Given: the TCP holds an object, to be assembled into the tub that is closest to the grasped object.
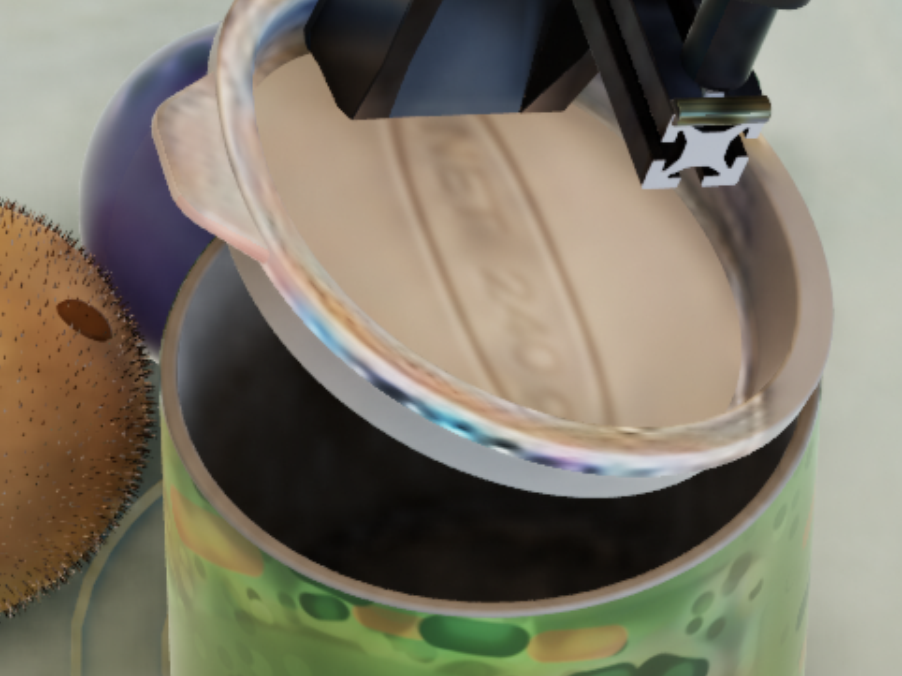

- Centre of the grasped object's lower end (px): (480, 264)
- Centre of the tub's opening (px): (492, 364)
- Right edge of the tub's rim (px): (806, 369)
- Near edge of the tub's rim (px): (487, 606)
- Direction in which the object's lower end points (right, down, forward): [-0.45, 0.69, 0.57]
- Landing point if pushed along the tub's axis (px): (478, 362)
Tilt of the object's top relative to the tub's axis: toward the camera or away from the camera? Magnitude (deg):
Away, 4°
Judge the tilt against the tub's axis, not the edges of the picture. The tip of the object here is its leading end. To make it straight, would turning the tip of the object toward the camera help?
No
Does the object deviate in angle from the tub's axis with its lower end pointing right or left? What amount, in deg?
Left, 24°
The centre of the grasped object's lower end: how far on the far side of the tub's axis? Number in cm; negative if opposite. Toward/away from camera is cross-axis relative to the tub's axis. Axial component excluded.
0.02
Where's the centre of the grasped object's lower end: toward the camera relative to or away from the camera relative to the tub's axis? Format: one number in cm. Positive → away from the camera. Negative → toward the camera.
0.02
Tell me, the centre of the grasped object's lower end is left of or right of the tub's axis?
Left
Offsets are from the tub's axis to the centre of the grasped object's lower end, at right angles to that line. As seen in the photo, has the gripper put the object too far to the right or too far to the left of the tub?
It has put it too far to the left.
